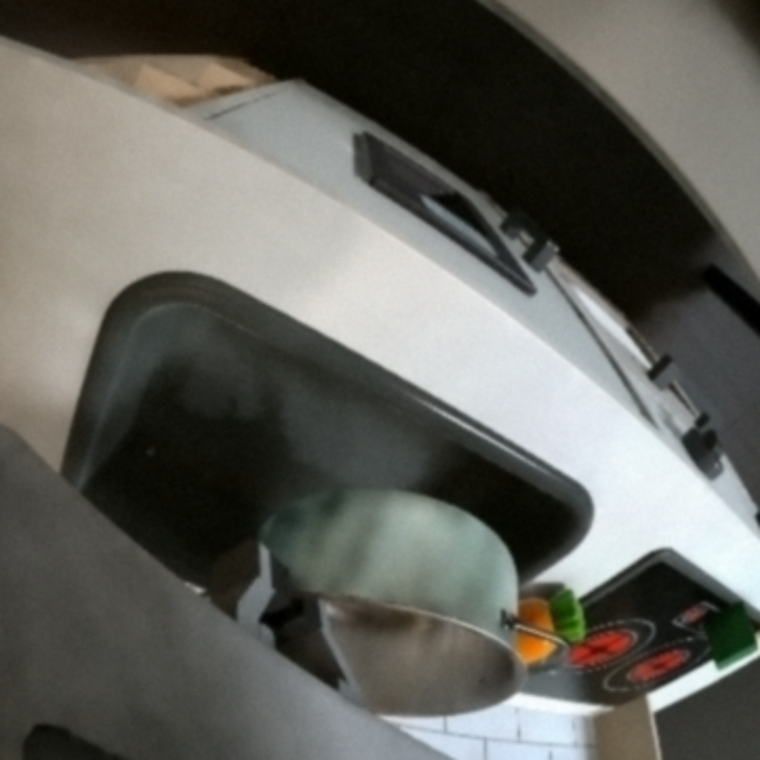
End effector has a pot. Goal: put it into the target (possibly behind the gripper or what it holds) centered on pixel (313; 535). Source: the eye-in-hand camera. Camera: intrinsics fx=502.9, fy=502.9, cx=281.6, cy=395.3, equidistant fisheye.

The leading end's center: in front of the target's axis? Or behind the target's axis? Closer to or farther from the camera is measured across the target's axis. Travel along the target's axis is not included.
In front
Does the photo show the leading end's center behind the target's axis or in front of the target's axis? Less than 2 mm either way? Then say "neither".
In front
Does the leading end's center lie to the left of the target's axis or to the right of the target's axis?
Right
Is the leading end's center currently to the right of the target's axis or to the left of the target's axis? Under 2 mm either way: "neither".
Right
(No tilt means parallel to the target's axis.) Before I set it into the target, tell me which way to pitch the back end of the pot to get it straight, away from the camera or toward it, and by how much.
Toward the camera by 2°
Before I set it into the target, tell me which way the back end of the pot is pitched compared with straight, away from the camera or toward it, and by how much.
Away from the camera by 2°
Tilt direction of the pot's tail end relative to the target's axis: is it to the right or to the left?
Left
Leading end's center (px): (386, 560)
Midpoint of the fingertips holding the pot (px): (270, 575)
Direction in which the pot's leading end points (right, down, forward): [0.28, -0.63, 0.73]
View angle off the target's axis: 53°
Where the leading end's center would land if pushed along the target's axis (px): (385, 526)
